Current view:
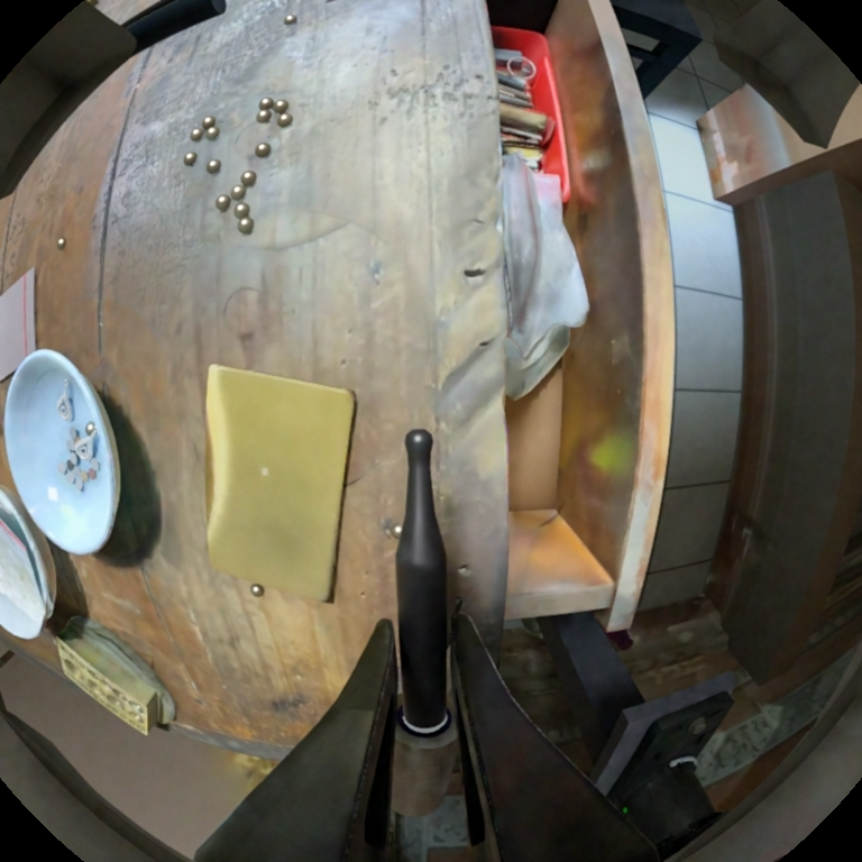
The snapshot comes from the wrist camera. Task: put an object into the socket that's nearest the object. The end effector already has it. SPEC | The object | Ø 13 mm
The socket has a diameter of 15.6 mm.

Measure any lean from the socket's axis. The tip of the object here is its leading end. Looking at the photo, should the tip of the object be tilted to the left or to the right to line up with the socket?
To the left.
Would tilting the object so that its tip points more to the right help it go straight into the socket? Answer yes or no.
no
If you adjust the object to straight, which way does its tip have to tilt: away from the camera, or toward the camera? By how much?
Away from the camera, 7 degrees
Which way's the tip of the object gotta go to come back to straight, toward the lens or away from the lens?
Away
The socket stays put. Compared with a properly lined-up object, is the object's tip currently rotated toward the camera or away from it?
The tip is rotated 7° toward the camera.
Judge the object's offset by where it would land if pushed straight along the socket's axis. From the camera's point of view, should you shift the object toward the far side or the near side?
The far side
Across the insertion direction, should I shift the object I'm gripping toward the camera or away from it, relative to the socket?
I should shift it away from the camera.
